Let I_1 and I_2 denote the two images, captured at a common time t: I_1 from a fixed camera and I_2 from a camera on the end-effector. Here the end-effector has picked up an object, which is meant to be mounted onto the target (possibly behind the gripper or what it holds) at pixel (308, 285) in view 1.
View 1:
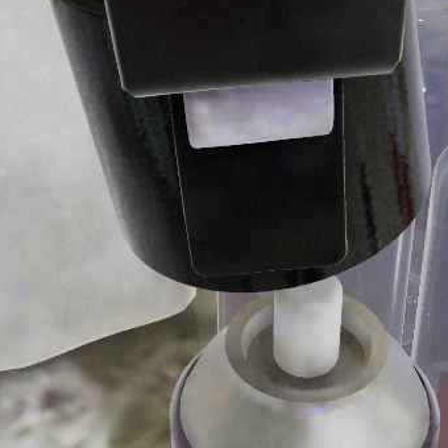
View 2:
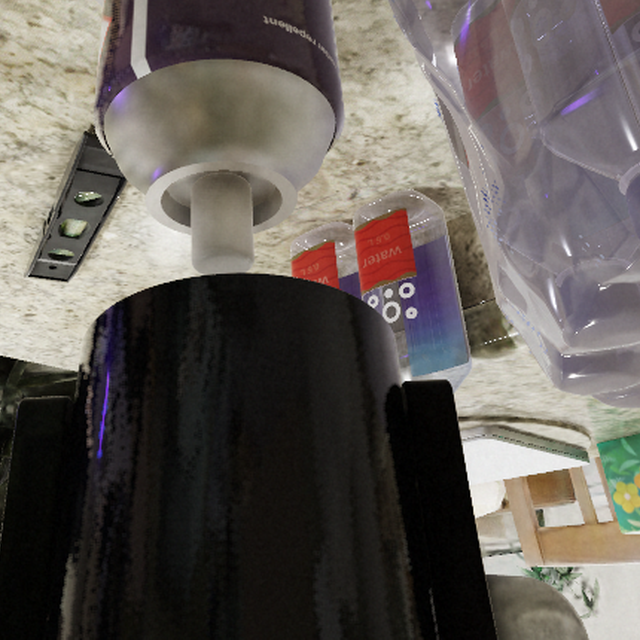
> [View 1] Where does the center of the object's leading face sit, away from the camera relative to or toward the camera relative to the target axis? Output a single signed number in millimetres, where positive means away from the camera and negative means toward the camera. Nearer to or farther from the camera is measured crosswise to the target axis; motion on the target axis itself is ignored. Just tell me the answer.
2
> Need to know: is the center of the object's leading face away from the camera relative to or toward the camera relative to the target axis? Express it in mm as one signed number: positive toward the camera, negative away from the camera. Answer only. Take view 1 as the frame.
-2
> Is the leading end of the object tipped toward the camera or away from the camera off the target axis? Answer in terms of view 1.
Away
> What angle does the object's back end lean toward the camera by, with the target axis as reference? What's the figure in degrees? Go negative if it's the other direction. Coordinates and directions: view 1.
2
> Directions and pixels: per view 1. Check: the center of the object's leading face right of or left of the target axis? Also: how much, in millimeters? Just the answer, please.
Left, 7 mm
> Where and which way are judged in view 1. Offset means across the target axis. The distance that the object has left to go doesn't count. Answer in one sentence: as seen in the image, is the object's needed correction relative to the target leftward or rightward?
Its needed correction is rightward.
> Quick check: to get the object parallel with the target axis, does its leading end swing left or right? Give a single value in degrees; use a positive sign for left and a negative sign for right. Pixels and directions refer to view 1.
10
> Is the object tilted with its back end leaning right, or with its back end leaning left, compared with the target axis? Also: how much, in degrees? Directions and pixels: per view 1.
Left, 10 degrees
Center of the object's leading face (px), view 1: x=272, y=183
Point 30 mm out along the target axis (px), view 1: x=313, y=143
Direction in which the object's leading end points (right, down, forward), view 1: [0.19, 0.74, 0.65]
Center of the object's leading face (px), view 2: x=239, y=360
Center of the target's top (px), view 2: x=222, y=267
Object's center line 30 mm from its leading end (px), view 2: x=241, y=550
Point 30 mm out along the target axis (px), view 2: x=226, y=429
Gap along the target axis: 20 mm
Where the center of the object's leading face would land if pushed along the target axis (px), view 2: x=236, y=251
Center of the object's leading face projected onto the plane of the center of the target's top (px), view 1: x=271, y=275
